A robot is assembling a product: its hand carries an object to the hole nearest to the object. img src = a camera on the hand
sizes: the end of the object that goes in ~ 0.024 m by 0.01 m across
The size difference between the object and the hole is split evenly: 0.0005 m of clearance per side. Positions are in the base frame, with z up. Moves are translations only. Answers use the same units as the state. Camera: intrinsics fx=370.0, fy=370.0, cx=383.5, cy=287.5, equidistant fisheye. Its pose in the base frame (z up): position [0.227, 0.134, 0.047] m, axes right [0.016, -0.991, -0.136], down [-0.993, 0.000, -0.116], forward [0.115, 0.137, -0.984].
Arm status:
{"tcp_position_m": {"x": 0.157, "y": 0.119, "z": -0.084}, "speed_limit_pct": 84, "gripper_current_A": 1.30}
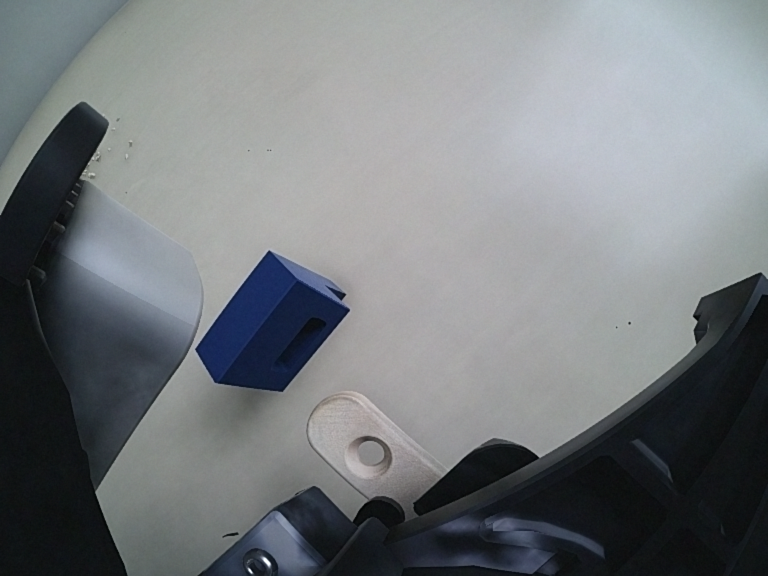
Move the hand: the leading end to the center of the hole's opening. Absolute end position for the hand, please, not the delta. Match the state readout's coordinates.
{"x": 0.175, "y": 0.129, "z": -0.092}
